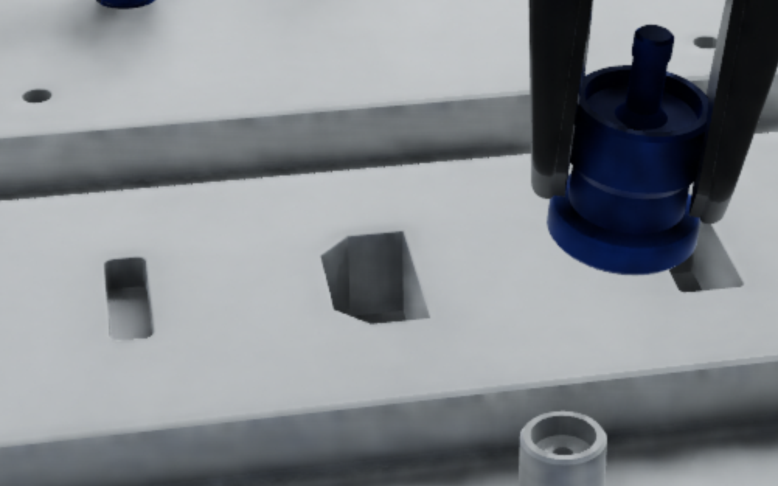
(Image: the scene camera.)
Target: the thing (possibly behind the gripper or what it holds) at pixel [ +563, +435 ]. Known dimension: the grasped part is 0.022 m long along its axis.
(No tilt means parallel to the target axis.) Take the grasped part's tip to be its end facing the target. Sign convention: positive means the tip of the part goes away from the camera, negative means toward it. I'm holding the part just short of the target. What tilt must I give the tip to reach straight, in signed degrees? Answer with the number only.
-3
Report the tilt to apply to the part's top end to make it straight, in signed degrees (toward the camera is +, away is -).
-3°
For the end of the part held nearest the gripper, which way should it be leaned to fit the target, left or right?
left
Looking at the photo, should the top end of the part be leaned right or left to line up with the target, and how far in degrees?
Left, 6°
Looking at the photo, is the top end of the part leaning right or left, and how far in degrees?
Right, 6°
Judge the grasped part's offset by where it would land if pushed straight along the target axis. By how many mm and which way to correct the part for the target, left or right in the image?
4.7 mm left
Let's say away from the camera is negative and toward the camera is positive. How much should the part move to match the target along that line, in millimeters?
+7.2 mm
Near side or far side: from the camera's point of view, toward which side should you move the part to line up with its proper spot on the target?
Near side
